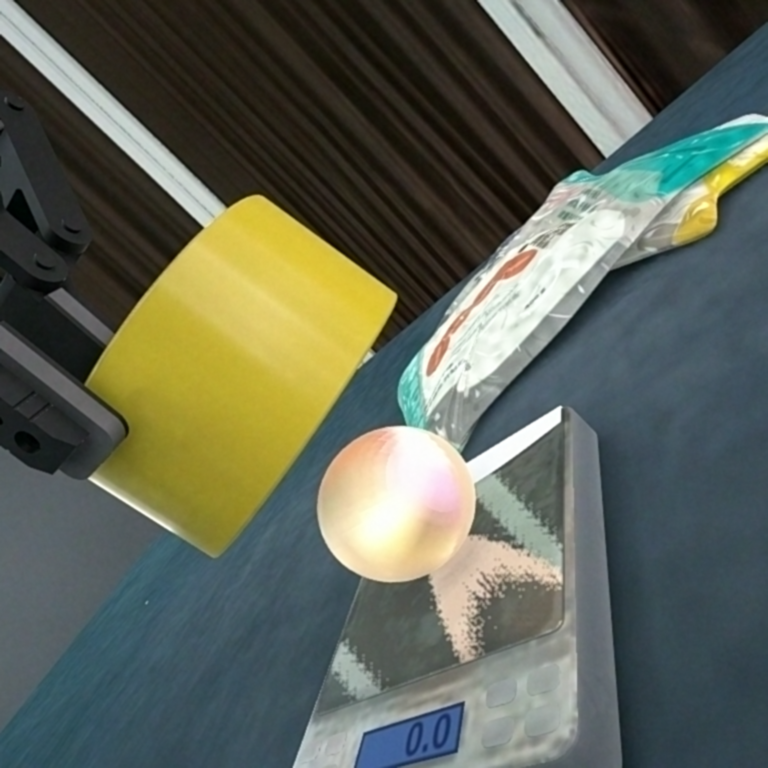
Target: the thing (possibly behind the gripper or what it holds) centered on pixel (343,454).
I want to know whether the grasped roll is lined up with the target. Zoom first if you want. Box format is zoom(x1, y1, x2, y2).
zoom(110, 190, 510, 590)
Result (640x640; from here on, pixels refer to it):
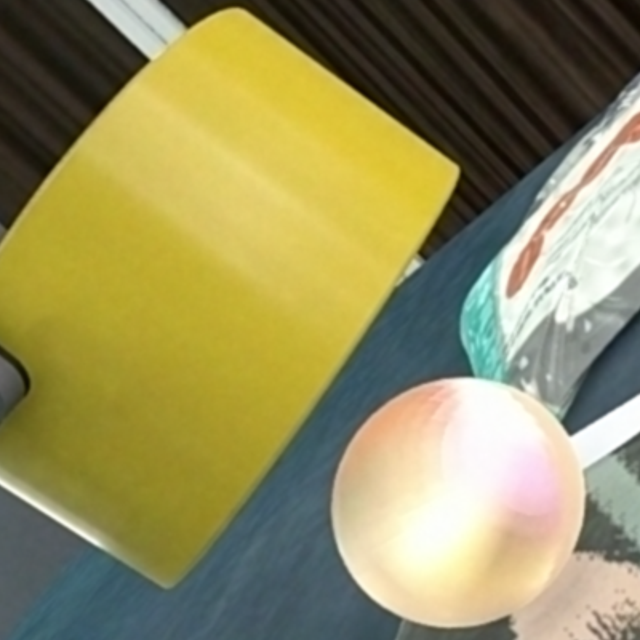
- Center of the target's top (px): (373,423)
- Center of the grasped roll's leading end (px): (316,370)
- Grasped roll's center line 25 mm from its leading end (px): (214,300)
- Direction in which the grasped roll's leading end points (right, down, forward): [0.81, 0.57, 0.13]
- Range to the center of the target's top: 19.6 cm
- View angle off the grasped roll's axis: 87 degrees
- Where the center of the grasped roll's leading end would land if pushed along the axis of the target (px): (368,417)
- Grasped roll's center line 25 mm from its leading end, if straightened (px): (224,288)
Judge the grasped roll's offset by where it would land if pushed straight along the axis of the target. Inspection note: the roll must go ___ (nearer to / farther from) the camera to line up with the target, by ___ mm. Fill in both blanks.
Nearer to, 7.2 mm
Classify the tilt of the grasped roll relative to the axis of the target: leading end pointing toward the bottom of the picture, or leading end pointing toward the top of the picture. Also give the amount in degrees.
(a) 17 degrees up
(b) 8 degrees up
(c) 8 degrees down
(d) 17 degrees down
b
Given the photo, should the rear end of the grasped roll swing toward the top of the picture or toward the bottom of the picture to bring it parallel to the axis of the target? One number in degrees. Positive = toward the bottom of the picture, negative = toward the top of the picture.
-8
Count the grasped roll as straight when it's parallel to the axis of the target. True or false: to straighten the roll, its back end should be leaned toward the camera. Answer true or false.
true
